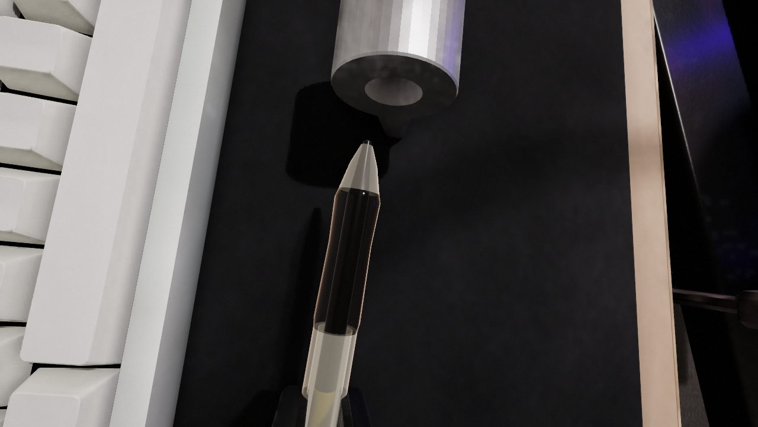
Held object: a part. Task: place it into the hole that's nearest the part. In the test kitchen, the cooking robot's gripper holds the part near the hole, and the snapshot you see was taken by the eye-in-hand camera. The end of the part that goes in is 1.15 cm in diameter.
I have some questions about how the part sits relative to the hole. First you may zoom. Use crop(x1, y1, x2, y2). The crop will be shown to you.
crop(260, 30, 540, 310)
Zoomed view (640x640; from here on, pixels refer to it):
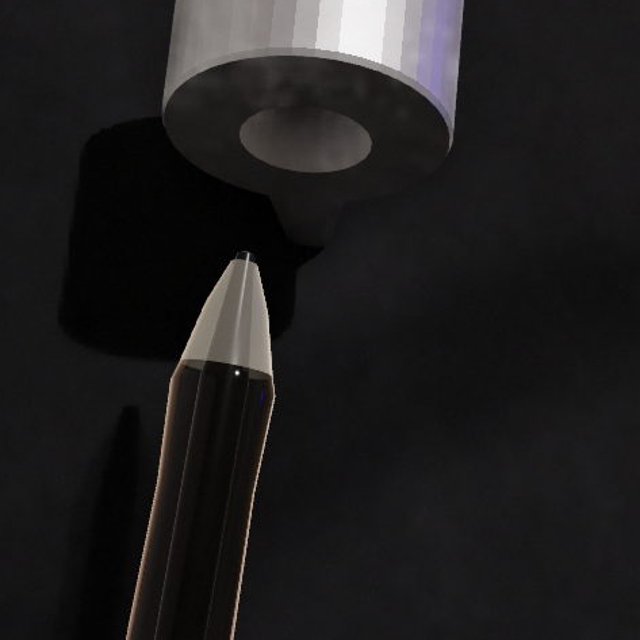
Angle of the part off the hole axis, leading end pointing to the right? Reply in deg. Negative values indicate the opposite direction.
3
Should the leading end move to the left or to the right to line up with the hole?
Right
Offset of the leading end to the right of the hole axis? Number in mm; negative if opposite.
-5.3
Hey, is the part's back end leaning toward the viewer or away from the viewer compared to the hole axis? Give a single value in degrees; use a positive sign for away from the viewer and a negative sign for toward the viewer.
2
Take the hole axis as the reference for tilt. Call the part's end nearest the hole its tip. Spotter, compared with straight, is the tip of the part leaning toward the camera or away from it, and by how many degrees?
Toward the camera, 2°
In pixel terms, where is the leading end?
[246, 250]
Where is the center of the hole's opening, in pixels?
[305, 142]
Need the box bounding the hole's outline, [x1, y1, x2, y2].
[239, 105, 371, 172]
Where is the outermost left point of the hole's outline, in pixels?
[239, 134]
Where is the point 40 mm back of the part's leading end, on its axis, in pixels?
[184, 611]
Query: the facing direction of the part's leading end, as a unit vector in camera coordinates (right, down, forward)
[0.16, -0.98, 0.08]
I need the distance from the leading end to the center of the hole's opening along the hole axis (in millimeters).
13.9 mm
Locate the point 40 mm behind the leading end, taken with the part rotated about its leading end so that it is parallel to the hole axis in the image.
[205, 617]
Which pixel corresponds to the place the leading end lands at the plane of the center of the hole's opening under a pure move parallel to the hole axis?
[259, 133]
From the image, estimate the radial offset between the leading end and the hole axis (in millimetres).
5.4 mm
